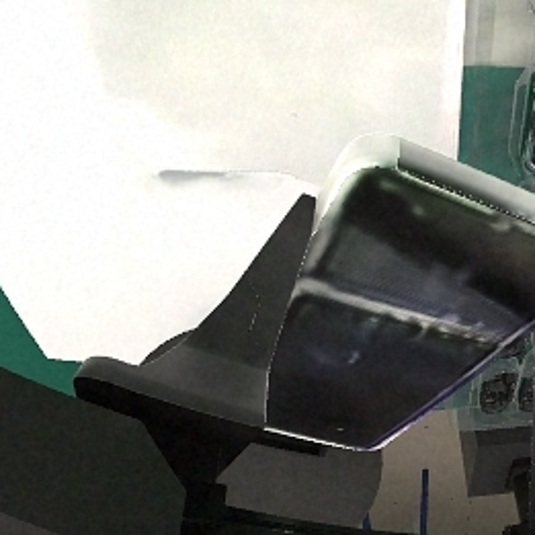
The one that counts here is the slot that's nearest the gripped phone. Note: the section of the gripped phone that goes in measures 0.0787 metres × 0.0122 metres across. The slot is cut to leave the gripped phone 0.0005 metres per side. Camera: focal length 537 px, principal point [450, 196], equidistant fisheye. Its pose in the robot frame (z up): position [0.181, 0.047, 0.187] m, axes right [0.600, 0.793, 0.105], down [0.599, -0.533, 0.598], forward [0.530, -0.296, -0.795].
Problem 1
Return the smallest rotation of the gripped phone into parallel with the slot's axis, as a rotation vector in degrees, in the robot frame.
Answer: [-6, -3, 3]
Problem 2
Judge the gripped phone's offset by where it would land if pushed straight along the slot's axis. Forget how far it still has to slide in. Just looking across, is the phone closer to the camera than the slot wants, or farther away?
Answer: closer
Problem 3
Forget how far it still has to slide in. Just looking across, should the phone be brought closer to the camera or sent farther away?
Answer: farther away
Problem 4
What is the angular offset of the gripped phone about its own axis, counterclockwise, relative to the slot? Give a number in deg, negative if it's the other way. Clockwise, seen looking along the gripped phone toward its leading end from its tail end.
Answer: 0
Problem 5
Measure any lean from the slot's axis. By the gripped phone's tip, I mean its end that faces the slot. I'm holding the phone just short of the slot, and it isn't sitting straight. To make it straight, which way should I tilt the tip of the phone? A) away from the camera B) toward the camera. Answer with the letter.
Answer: B
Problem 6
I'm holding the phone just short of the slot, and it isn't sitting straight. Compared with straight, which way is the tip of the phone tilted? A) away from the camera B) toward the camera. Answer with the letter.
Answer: A
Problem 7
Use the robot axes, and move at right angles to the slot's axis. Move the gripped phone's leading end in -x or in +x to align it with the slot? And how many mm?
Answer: -x, 14 mm
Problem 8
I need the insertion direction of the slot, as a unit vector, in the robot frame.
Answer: [0.45, -0.89, 0.00]
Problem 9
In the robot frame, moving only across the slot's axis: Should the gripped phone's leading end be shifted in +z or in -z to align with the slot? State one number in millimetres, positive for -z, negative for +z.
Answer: 10
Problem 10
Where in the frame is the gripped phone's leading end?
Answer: [298, 426]
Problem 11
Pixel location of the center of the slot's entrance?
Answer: [254, 432]
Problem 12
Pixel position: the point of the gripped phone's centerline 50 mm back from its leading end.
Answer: [333, 387]
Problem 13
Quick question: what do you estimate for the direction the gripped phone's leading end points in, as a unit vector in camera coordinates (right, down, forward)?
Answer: [-0.50, 0.64, 0.58]
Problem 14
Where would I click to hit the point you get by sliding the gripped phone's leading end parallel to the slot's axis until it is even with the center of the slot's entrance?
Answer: [282, 456]
